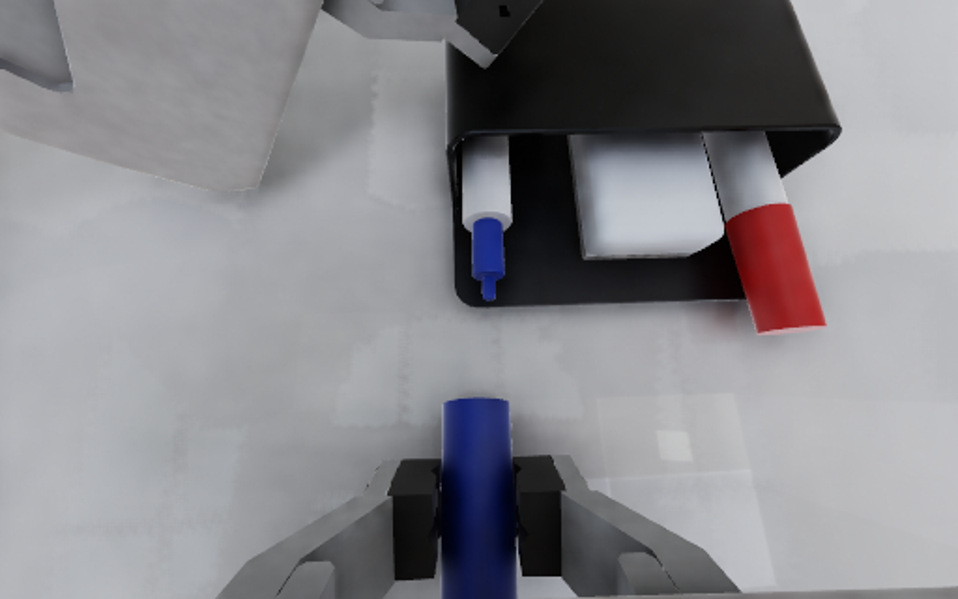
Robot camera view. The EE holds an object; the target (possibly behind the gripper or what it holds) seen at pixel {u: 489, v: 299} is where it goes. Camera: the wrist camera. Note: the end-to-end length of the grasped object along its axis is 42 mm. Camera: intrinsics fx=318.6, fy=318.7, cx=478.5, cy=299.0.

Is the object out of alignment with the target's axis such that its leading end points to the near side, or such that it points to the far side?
far side
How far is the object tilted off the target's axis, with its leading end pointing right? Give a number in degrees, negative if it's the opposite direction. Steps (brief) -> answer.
Leading end at (476, 404)
30 mm back along its center line: (478, 536)
If it were straight, that would be at (479, 527)
The difference has a component of 0.6 px left
At about 4.07 px/mm, that's 0.6 / 4.07 = 0.1 mm
Its rear end leans asin(0.1 / 30) = 0° that way
Answer: 0
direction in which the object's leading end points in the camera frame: [-0.02, -0.88, 0.47]
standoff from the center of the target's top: 32.8 mm
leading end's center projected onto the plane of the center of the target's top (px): (473, 292)
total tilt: 13 degrees
